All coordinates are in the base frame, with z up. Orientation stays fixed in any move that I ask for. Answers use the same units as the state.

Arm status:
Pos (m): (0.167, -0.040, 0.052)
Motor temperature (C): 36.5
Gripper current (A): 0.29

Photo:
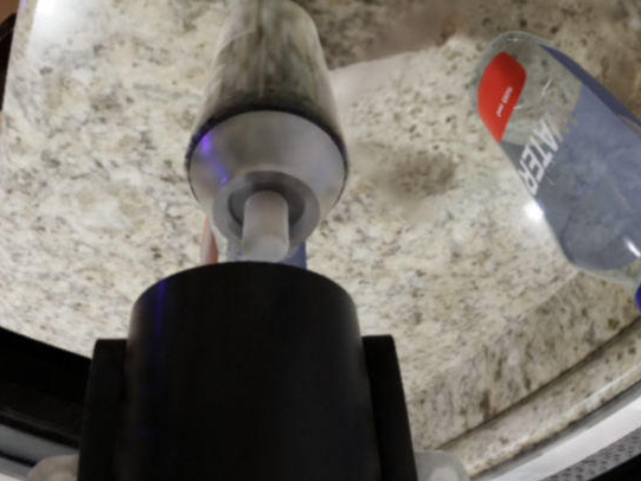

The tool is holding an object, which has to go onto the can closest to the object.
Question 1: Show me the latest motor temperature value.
36.5 C

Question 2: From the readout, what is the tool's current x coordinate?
0.167

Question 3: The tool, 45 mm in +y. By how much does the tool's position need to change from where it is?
(0.000, 0.045, 0.000)
